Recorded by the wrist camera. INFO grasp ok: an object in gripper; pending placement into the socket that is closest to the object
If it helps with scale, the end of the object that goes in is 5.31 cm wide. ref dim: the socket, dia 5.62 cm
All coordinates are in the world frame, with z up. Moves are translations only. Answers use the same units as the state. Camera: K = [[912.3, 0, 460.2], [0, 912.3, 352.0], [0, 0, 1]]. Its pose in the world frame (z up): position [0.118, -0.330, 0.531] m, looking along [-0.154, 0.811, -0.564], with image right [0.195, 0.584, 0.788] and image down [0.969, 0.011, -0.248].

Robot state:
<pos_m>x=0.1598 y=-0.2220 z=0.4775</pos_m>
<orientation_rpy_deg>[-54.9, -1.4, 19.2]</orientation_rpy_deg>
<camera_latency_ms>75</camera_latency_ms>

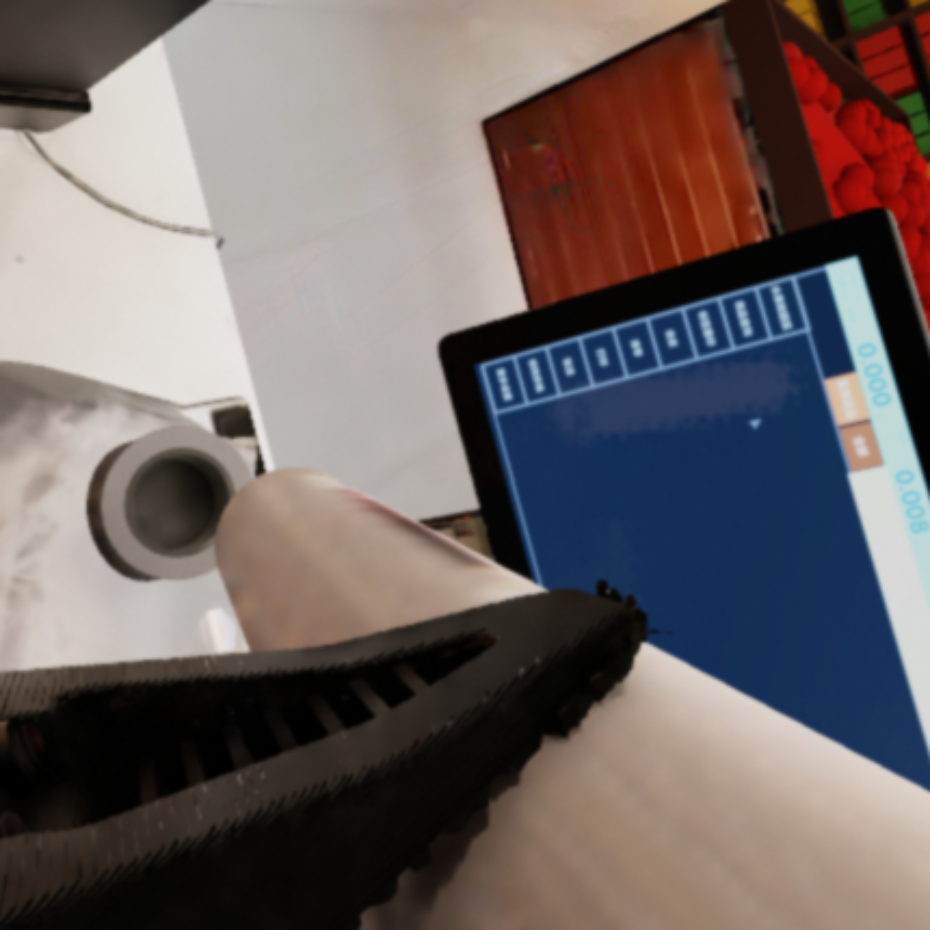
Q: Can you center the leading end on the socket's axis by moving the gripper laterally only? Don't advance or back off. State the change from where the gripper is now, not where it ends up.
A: x=-0.0211 y=0.0138 z=0.0073

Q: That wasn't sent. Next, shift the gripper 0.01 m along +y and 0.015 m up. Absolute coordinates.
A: x=0.1598 y=-0.2120 z=0.4925
